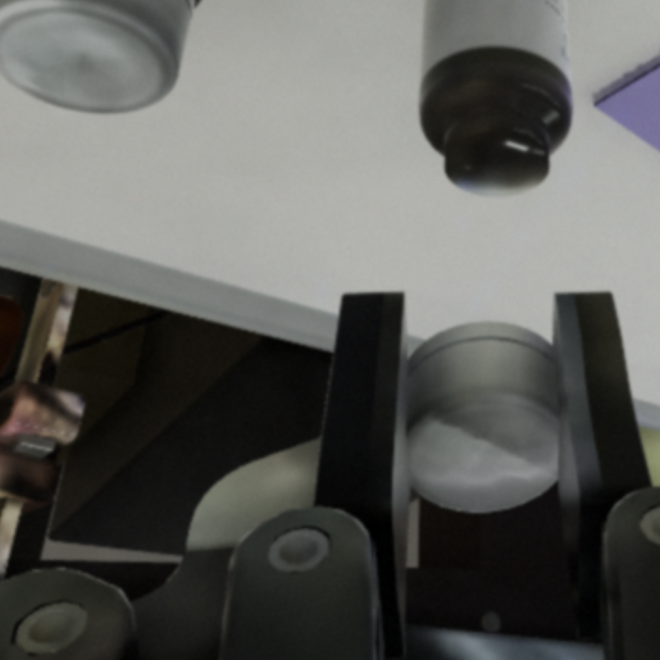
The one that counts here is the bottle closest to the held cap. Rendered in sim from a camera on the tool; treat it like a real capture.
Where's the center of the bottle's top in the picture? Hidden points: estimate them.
[497, 167]

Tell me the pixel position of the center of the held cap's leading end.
[484, 381]

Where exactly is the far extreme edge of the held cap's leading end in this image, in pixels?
[485, 439]

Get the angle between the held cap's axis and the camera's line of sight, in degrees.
43°

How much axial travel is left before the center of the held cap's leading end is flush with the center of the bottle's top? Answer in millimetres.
38.1 mm

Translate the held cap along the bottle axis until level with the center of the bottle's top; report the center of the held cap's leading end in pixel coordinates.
[483, 152]

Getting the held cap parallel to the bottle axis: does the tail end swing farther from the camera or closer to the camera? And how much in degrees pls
Farther, 21°

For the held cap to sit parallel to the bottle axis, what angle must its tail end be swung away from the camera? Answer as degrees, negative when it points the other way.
21

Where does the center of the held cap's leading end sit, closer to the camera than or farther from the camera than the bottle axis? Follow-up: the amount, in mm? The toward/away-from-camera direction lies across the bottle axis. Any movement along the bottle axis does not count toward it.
Closer, 3.8 mm

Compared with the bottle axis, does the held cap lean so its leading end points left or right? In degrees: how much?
Left, 1°

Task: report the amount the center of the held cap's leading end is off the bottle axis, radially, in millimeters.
4.3 mm
